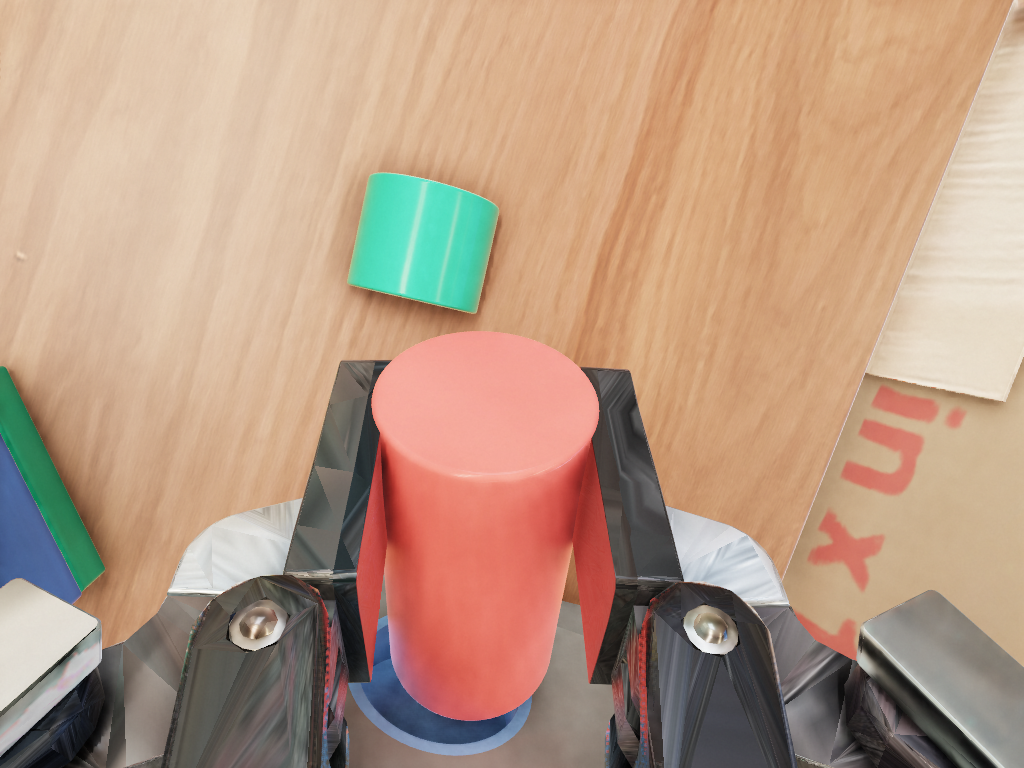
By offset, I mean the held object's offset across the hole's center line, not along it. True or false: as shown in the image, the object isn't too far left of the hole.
True
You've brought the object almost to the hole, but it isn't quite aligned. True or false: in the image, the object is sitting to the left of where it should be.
False
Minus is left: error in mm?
3.6 mm
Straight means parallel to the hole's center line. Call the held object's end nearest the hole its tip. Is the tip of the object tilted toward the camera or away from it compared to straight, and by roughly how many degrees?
Away from the camera, 21°
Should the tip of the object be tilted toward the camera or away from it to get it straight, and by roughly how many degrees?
Toward the camera, 21°
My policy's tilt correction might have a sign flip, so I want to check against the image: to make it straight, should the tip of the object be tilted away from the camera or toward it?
The tip should be tilted toward the camera.
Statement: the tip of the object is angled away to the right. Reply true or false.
true
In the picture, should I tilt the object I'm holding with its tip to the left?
Yes
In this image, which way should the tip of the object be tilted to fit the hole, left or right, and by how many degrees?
Left, 8 degrees
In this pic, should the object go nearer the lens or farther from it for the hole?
Nearer
